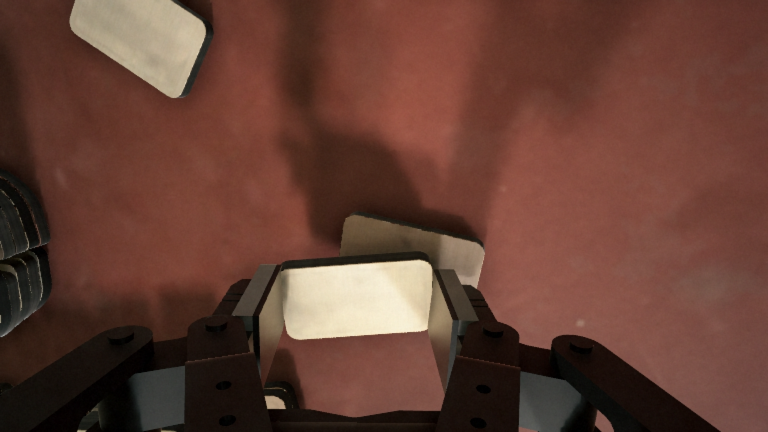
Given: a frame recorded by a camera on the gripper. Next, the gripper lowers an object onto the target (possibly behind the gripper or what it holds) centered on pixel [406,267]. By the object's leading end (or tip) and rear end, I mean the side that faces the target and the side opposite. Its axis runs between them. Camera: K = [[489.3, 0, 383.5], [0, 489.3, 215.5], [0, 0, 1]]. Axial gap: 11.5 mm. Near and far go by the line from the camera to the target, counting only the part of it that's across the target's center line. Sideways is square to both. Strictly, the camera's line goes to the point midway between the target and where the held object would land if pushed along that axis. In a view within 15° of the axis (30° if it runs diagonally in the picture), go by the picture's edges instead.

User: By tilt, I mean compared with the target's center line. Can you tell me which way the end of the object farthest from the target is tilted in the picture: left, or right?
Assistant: Right

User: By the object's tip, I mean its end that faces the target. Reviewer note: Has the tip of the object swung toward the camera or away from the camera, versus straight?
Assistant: The tip has swung 6° toward the camera.

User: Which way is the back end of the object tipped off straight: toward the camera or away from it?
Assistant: The back end is tipped away from the camera.

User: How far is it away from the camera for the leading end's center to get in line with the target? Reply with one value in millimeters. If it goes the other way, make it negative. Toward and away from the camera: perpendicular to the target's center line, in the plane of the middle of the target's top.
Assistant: -11.2

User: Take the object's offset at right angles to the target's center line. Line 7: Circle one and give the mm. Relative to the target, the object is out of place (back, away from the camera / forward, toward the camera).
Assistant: Back, away from the camera, 11.2 mm

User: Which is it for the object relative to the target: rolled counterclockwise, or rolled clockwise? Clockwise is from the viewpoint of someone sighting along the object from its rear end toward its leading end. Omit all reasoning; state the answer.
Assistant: Counterclockwise

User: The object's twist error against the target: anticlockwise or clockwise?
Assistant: The twist error is anticlockwise.

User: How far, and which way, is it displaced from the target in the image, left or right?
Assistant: 9.8 mm left

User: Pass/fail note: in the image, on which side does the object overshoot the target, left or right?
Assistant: Left

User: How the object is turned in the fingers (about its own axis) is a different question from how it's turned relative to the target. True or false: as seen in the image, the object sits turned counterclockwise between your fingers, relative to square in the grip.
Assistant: True

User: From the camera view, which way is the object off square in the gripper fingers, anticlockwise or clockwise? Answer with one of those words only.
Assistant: anticlockwise
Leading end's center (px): (357, 292)
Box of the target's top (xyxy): [333, 211, 488, 324]
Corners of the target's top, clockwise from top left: (344, 211), (488, 244), (468, 324), (333, 289)
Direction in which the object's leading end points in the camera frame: [-0.03, -0.50, 0.87]
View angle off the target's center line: 24 degrees
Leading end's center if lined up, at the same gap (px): (399, 281)
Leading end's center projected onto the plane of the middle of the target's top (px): (366, 278)
